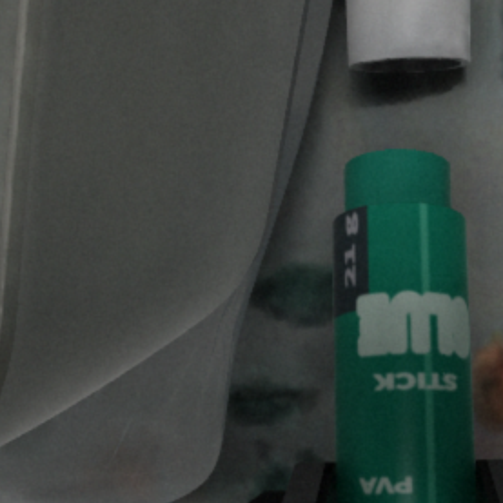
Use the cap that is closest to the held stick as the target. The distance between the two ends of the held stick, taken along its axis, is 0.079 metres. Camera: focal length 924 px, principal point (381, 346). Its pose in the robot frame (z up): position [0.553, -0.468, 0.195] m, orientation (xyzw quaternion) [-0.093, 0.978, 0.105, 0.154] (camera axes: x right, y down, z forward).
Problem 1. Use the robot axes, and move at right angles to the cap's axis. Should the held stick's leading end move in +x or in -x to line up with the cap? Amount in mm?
+x, 3.0 mm
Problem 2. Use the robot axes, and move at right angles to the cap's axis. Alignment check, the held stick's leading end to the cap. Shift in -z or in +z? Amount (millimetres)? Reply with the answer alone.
-z, 19.4 mm
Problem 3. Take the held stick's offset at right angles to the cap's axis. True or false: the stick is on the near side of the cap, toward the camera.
True
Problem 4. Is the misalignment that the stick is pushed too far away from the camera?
No
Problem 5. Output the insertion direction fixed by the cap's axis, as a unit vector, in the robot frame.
[0.19, -0.98, 0.00]
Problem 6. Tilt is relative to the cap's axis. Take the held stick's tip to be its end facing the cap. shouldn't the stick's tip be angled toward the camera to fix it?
yes
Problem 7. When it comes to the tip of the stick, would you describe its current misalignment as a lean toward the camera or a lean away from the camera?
Away
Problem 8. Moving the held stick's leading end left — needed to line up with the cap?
No
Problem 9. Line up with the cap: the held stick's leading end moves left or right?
Right
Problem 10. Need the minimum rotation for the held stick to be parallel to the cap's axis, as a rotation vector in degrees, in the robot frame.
[-19, -4, -6]
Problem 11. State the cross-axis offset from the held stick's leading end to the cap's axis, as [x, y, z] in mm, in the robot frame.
[3.0, 0.6, -19.4]
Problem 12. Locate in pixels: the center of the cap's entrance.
(409, 65)
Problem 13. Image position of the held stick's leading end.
(397, 168)
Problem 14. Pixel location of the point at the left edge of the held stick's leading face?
(343, 170)
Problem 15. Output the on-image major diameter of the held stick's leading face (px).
106 px
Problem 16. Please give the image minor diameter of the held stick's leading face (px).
38 px
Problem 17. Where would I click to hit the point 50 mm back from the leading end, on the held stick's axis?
(404, 444)
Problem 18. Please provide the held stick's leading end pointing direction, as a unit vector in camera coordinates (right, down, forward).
[-0.02, -0.99, 0.17]
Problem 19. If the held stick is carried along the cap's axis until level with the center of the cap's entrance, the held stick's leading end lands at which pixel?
(393, 52)
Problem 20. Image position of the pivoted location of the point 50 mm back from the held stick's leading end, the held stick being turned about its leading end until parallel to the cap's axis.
(404, 434)
